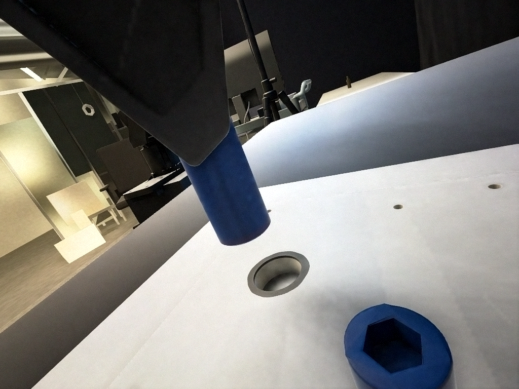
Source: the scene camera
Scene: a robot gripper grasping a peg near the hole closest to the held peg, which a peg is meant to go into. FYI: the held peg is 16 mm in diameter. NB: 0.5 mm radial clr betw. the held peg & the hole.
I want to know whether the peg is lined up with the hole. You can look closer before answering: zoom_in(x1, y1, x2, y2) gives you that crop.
zoom_in(120, 70, 420, 370)
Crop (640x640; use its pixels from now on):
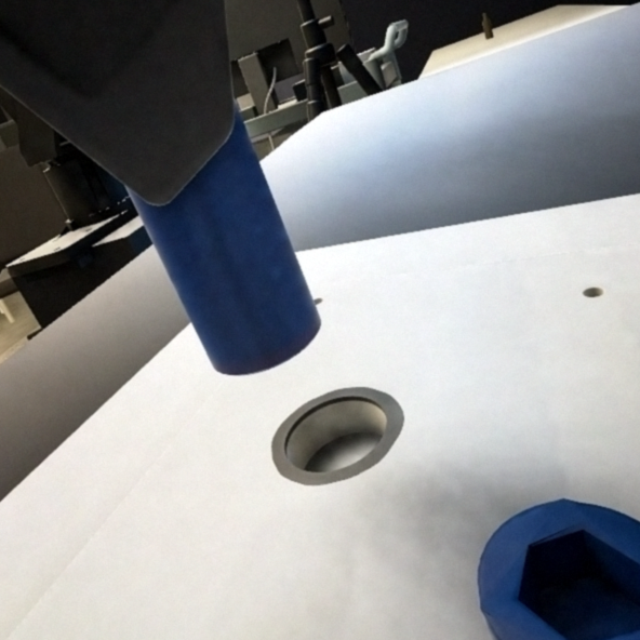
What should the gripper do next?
Shift the peg 4.0 mm right and 4.7 mm to the far side. Then slide it straight in.
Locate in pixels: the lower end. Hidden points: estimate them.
[267, 342]
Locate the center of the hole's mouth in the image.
[334, 431]
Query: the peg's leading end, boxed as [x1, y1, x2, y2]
[213, 311, 322, 378]
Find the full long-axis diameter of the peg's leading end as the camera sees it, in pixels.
118
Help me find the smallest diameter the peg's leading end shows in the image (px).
50
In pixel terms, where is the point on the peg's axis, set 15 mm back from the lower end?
[224, 244]
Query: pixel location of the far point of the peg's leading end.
[259, 321]
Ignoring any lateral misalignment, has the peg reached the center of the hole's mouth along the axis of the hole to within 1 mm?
No
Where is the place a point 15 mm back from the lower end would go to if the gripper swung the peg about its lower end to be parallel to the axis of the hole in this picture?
[224, 245]
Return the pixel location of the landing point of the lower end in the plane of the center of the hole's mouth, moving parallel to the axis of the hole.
[318, 459]
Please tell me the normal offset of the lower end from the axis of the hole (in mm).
6.1
